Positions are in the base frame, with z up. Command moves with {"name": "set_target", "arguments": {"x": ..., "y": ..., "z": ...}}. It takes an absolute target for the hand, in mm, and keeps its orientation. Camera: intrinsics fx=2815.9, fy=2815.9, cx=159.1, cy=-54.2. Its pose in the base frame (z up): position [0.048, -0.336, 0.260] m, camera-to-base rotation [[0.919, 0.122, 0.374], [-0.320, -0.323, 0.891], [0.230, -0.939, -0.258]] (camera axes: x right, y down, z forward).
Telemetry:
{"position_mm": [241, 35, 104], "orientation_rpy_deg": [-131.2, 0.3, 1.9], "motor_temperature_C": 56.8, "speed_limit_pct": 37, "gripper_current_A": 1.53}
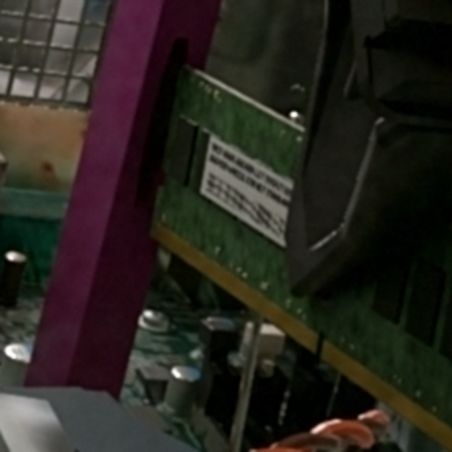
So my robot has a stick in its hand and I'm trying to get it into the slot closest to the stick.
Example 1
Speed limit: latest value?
37%
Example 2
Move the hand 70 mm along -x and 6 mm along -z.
{"name": "set_target", "arguments": {"x": 171, "y": 35, "z": 98}}
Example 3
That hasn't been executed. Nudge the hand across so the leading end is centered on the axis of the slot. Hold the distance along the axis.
{"name": "set_target", "arguments": {"x": 241, "y": 35, "z": 107}}
